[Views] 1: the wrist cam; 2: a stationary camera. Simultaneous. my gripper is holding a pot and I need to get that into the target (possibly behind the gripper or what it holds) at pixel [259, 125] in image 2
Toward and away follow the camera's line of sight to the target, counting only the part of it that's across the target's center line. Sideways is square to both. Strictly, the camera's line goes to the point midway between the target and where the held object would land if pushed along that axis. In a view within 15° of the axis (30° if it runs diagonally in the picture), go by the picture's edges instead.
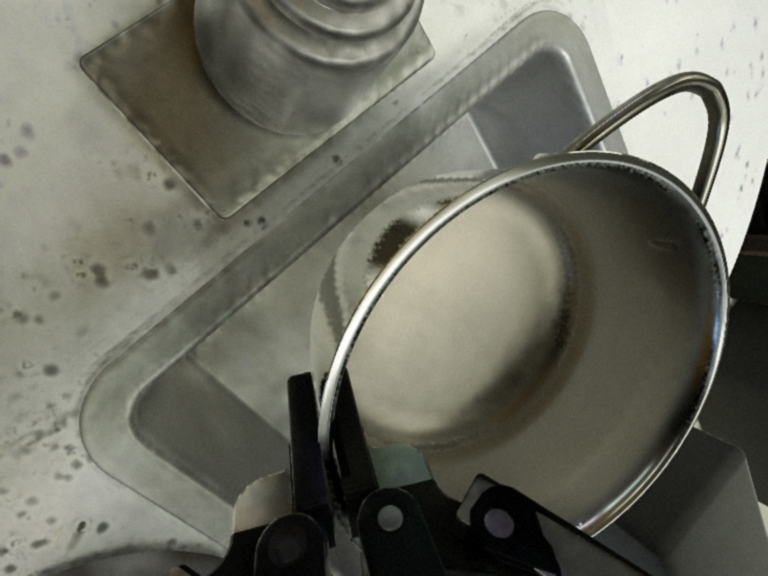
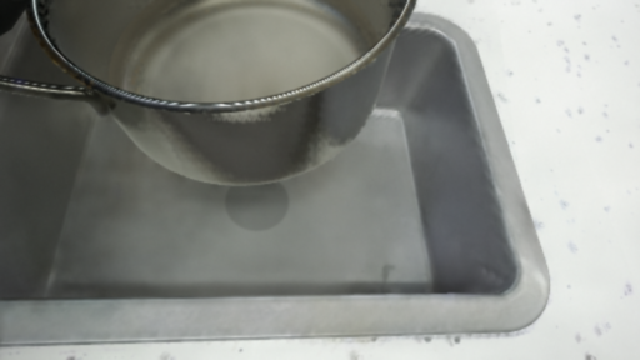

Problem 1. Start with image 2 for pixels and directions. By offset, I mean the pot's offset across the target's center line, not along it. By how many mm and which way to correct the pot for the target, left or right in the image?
3.4 mm right
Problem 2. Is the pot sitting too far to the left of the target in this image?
Yes
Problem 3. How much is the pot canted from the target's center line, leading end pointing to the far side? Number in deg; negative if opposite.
1
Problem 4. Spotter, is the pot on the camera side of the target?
No
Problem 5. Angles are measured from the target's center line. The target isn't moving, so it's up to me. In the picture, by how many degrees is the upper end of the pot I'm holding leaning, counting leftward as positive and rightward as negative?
8°
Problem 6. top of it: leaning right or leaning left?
left
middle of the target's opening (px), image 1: (467, 338)
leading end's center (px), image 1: (450, 319)
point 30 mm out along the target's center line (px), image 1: (513, 362)
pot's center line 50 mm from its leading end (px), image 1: (528, 380)
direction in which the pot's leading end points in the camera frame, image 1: [-0.31, -0.30, 0.90]
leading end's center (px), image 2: (253, 80)
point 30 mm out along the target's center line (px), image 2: (261, 81)
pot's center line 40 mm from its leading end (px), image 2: (239, 10)
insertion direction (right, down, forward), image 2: [-0.16, 0.48, 0.86]
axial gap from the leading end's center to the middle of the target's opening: 8.3 mm
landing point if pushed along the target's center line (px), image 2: (252, 92)
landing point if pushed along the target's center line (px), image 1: (440, 314)
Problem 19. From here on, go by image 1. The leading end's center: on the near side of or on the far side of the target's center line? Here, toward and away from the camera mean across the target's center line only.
near side
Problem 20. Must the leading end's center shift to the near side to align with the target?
no
